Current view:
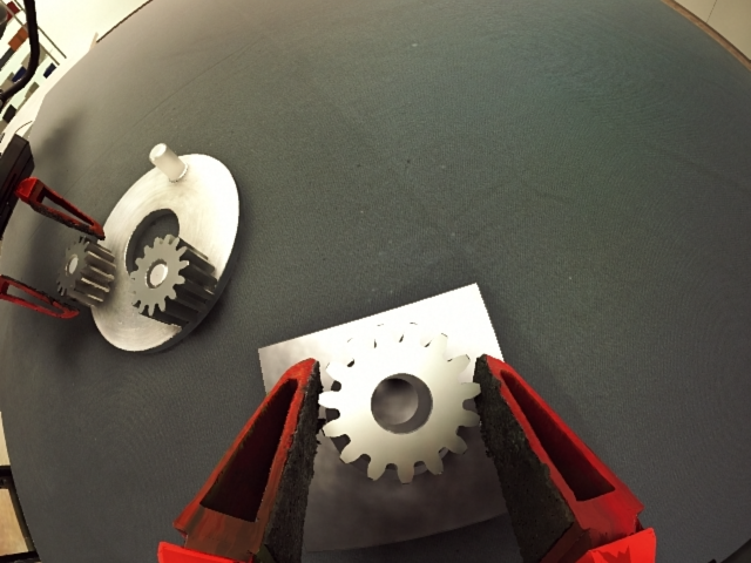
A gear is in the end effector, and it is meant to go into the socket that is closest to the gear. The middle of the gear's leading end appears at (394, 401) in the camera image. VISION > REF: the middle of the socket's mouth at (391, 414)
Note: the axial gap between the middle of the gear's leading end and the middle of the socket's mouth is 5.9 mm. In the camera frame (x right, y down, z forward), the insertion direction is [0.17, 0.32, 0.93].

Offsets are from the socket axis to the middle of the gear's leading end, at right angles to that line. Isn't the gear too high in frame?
Yes
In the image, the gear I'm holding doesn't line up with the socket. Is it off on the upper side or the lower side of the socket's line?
upper
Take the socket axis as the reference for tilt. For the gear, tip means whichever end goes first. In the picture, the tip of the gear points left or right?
left
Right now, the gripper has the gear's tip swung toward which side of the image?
Left
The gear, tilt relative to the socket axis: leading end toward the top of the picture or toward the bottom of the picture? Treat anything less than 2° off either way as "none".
none
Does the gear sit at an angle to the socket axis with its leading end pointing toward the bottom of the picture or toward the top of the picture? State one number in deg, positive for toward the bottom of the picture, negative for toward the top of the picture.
-0.8
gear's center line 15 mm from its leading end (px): (398, 402)
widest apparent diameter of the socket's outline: 134 px
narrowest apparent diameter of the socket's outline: 130 px
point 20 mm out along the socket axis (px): (382, 417)
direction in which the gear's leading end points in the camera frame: [-0.02, 0.31, 0.95]
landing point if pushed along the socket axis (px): (396, 400)
